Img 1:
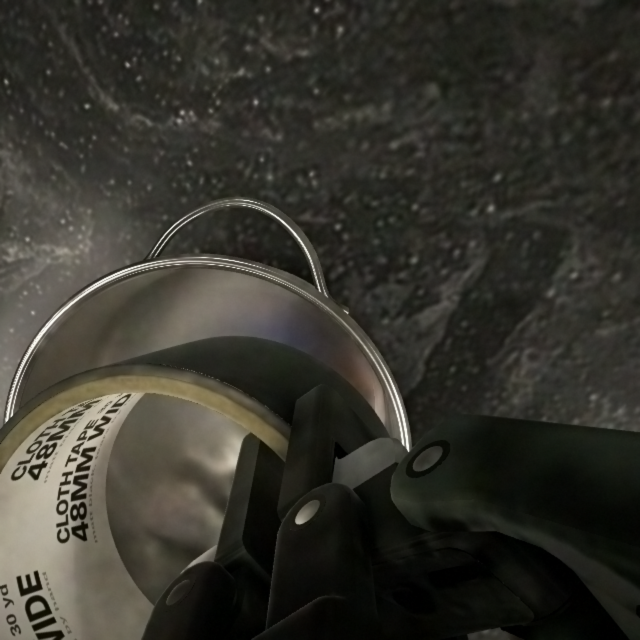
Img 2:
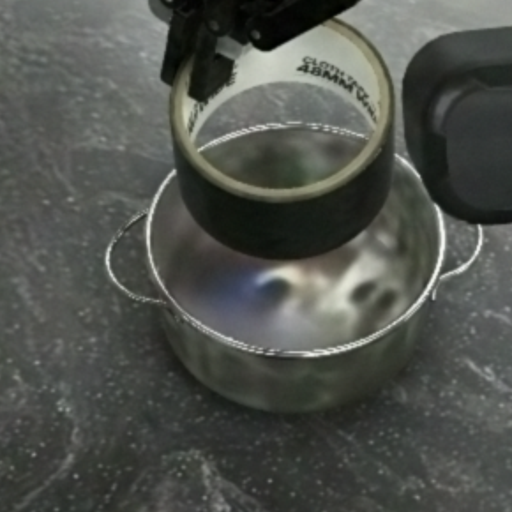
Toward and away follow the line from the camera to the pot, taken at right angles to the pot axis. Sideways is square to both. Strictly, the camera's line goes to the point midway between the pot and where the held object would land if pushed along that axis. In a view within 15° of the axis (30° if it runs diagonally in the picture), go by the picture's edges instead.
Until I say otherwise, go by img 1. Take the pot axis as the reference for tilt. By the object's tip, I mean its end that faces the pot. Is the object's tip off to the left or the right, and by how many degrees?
The right, 12°

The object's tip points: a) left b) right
b

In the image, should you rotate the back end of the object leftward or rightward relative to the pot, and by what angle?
Rightward, 12°

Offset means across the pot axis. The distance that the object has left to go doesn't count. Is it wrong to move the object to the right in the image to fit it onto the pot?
Yes

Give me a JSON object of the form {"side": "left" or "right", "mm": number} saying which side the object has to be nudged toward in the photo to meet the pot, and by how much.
{"side": "left", "mm": 14}
